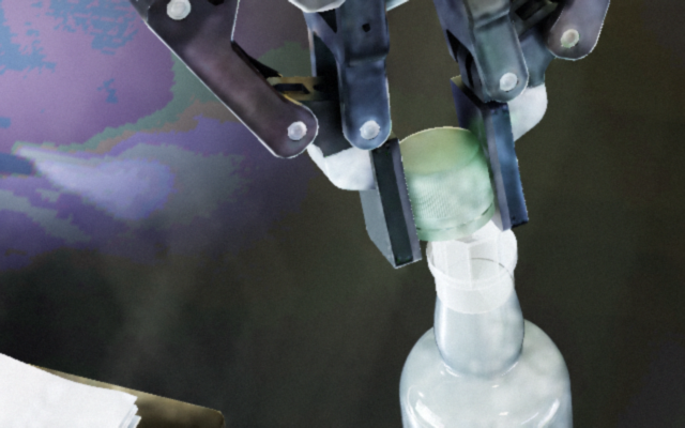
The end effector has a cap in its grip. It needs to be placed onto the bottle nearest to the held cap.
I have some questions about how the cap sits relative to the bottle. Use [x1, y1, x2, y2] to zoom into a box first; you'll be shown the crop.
[350, 80, 570, 300]
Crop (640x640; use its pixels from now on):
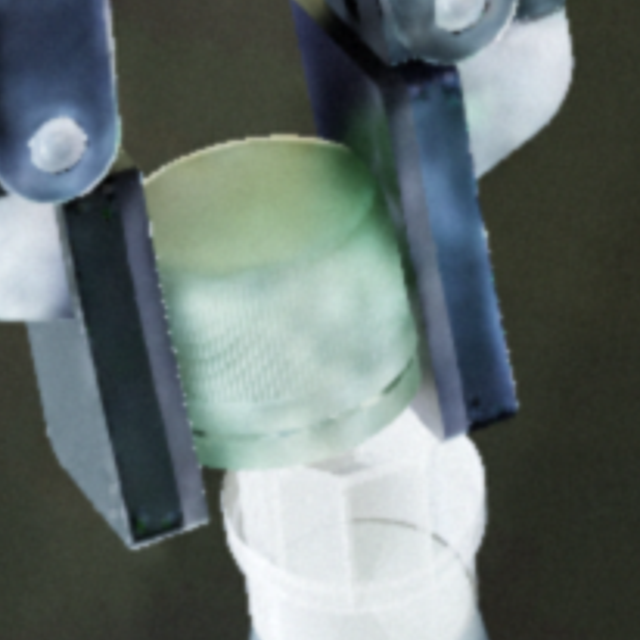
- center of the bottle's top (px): (345, 406)
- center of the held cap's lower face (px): (285, 394)
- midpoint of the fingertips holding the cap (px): (284, 436)
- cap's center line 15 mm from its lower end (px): (255, 253)
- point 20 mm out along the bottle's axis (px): (330, 247)
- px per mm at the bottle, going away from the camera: 7.8
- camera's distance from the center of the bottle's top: 70.7 cm
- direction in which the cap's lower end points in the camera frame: [0.20, 0.83, 0.51]
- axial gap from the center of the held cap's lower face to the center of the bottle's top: 5.6 mm
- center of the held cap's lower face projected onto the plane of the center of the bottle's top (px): (289, 438)

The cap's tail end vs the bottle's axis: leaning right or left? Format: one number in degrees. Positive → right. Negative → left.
-5

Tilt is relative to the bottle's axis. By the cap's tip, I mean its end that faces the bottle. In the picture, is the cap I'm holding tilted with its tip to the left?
No

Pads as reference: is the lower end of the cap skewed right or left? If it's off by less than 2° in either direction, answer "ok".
ok

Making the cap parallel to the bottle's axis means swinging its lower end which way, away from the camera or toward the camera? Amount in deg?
13° away

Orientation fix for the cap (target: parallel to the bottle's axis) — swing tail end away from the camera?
no

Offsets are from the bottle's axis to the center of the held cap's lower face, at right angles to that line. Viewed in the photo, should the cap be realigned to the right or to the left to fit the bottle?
Right

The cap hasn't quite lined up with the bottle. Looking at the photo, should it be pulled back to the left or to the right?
It should be pulled back to the right.

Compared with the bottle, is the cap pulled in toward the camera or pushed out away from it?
Pulled in

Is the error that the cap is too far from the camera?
No
